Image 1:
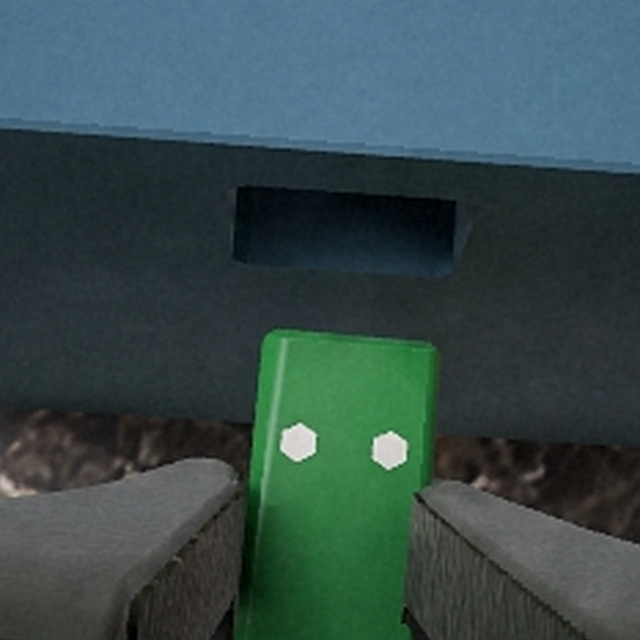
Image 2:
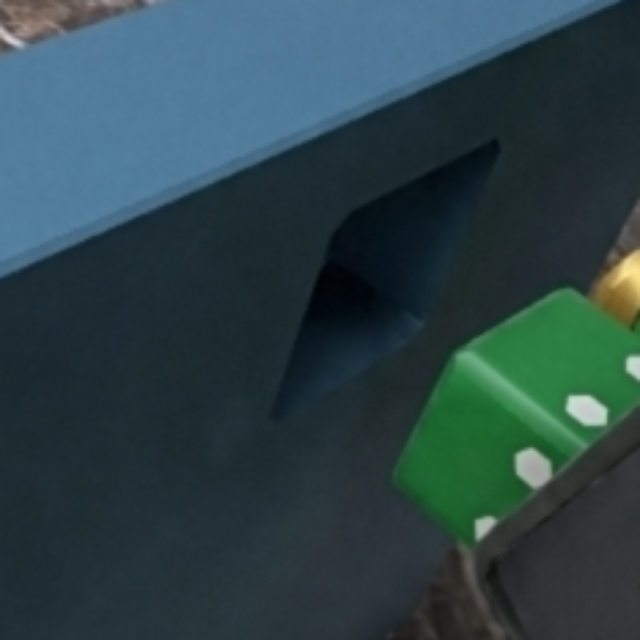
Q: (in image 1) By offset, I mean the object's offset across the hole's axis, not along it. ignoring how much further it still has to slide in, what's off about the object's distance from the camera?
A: it's too far

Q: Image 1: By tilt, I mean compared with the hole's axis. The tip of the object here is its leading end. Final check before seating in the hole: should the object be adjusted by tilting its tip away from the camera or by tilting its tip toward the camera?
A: It should be adjusted by tilting its tip 2° away from the camera.

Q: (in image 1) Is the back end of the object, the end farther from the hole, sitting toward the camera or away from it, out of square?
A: Away from it

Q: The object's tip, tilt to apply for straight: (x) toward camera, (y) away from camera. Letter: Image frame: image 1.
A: y

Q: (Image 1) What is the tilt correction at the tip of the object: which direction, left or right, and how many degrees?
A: Left, 2°

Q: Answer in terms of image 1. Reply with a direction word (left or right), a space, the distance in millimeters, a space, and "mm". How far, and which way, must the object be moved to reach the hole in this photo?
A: left 0.6 mm
